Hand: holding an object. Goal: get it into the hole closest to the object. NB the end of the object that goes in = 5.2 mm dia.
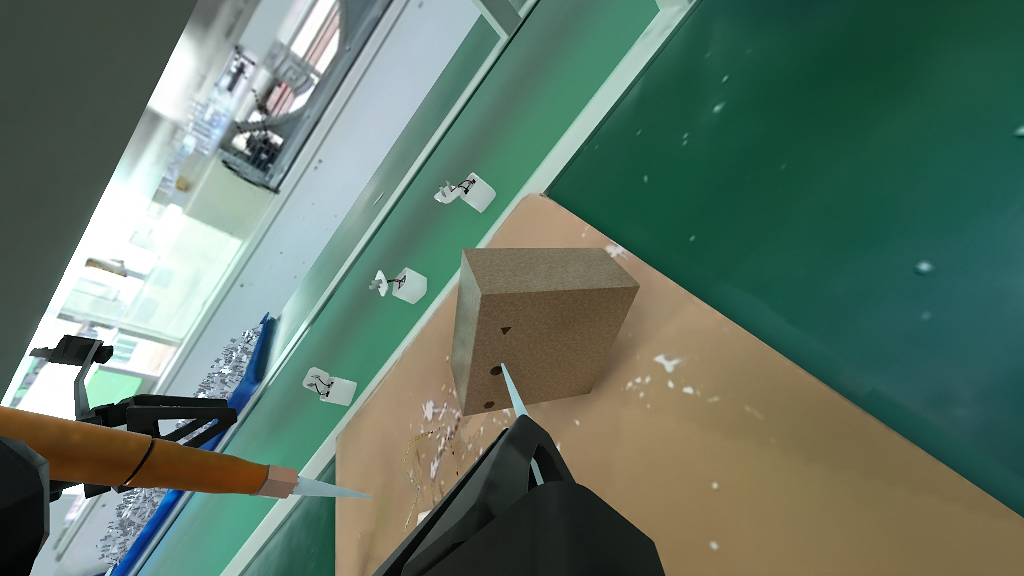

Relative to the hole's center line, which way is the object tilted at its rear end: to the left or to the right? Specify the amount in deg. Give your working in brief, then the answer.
Leading end at (502, 364)
20 mm back along its center line: (515, 399)
If it were straight, that would be at (515, 398)
The difference has a component of 0.1 px to the left
At about 2.35 px/mm, that's 0.1 / 2.35 = 0.0 mm
Its rear end leans asin(0.0 / 20) = 0° that way
Final answer: 0°
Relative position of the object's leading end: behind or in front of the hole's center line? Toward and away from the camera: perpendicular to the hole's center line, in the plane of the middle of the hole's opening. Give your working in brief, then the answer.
Leading end at (502, 364), hole at (496, 370)
Gap along the axis ≈ 3.0 mm
Pushed straight in, it lands at (500, 359)
Its miss has a component of 9.3 px toward the viewer
Scale that way ≈ 1.3 px/mm
Offset = 9.3 / 1.3 = 7.2 mm
Final answer: In front
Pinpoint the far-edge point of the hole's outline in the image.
(498, 374)
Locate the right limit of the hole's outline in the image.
(502, 368)
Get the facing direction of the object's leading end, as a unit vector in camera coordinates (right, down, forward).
[-0.31, -0.58, 0.75]
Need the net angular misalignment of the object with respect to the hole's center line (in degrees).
0
